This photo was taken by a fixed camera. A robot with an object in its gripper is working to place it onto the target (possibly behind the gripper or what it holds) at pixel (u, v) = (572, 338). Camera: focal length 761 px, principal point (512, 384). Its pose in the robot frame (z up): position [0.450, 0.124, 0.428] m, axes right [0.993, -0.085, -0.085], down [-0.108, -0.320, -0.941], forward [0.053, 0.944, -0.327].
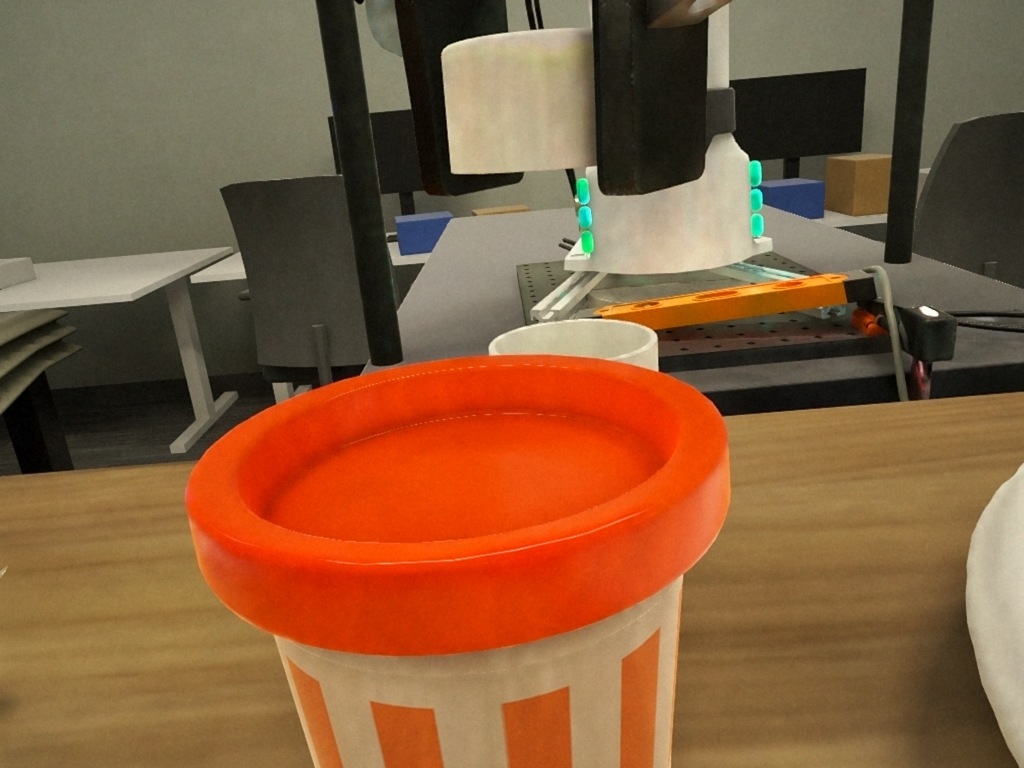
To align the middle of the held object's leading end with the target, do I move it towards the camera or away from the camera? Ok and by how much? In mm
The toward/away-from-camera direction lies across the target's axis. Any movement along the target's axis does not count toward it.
5.9 mm towards
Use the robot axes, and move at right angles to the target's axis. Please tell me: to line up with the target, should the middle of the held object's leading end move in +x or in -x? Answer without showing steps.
+x
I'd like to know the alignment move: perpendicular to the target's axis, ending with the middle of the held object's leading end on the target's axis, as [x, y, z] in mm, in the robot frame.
[1.7, -6.2, 0.0]
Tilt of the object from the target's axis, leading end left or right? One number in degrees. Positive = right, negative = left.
-1
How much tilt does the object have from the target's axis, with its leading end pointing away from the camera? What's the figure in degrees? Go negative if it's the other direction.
-1
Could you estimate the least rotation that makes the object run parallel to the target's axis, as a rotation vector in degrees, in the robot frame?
[1, -1, 0]
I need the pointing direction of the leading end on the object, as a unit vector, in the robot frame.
[-0.01, -0.02, -1.00]
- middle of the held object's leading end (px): (546, 166)
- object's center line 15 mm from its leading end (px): (541, 73)
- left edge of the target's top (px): (488, 344)
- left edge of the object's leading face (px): (452, 173)
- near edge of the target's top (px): (574, 365)
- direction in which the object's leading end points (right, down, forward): [0.07, 0.95, 0.31]
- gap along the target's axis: 29.2 mm
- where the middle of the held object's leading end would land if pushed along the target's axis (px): (557, 331)
